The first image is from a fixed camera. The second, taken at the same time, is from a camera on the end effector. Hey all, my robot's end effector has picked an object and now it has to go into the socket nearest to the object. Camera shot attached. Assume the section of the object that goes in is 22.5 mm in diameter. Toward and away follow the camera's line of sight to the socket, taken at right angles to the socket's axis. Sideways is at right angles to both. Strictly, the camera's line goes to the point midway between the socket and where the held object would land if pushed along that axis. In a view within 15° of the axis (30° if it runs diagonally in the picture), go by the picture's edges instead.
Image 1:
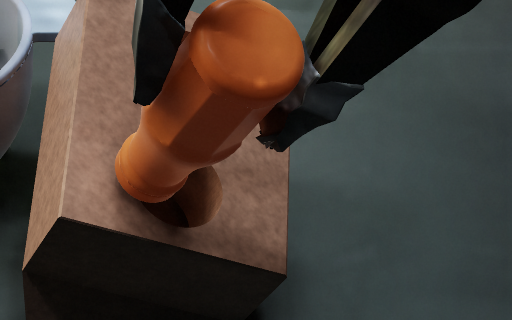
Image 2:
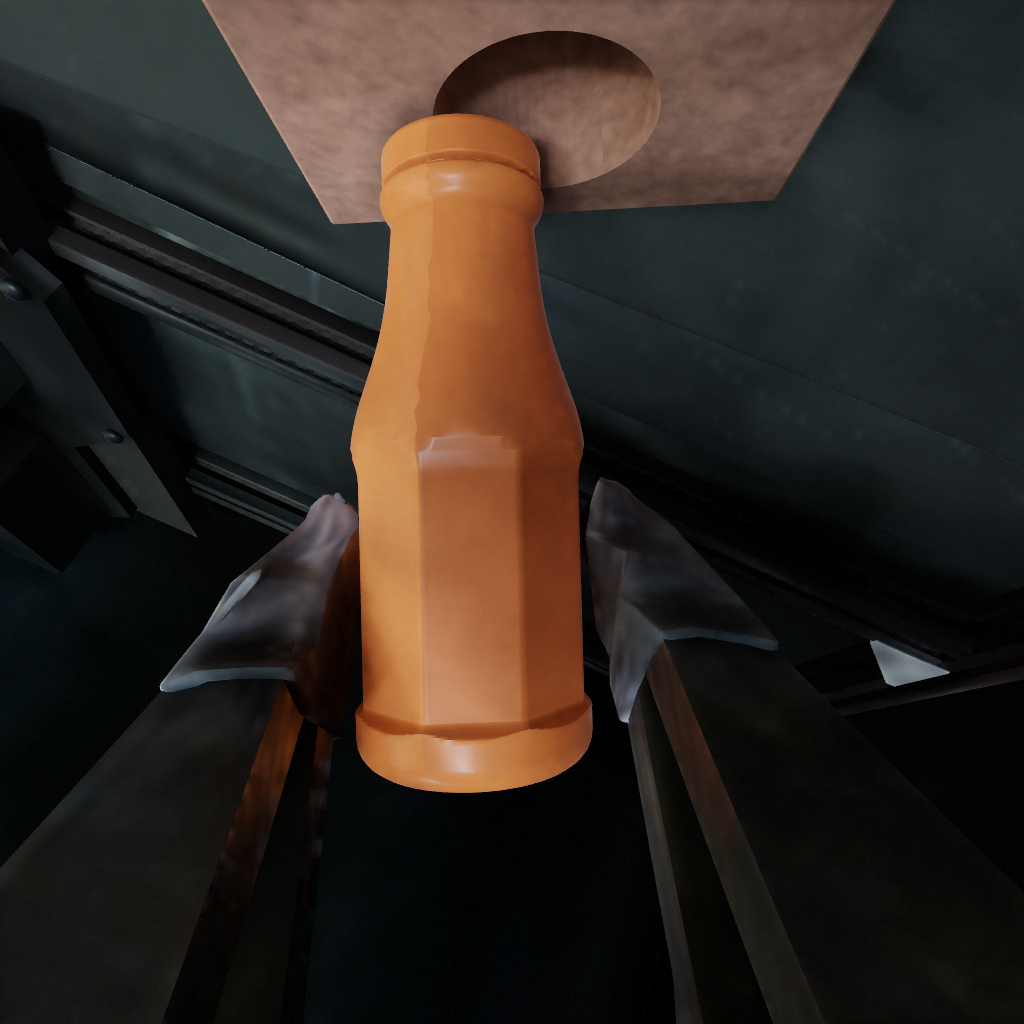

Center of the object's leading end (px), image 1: (147, 171)
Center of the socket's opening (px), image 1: (178, 184)
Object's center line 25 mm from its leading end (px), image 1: (178, 133)
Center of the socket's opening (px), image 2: (545, 122)
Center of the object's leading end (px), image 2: (461, 157)
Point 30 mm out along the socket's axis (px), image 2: (554, 352)
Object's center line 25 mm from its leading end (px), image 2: (466, 352)
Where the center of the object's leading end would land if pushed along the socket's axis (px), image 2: (460, 132)
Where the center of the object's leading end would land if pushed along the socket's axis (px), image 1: (142, 177)
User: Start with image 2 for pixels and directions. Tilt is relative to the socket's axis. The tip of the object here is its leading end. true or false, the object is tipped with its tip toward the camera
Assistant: true
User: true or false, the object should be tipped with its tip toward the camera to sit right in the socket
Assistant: false
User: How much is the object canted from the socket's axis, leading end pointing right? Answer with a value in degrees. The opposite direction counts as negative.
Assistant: 0
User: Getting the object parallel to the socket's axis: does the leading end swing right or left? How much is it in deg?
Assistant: 0°
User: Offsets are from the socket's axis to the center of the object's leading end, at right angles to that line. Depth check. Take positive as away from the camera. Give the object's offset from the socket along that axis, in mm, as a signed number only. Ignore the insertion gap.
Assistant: +1.3
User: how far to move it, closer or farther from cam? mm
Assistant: closer, 1.3 mm
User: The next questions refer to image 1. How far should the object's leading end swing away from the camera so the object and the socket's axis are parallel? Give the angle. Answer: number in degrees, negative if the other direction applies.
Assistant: -5
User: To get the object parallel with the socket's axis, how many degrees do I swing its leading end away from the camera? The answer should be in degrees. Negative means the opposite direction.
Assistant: -5
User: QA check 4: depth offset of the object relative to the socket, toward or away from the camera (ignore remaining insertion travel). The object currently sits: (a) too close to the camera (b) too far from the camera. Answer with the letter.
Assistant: a
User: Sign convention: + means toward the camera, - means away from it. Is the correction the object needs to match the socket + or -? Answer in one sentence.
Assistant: The correction is -.
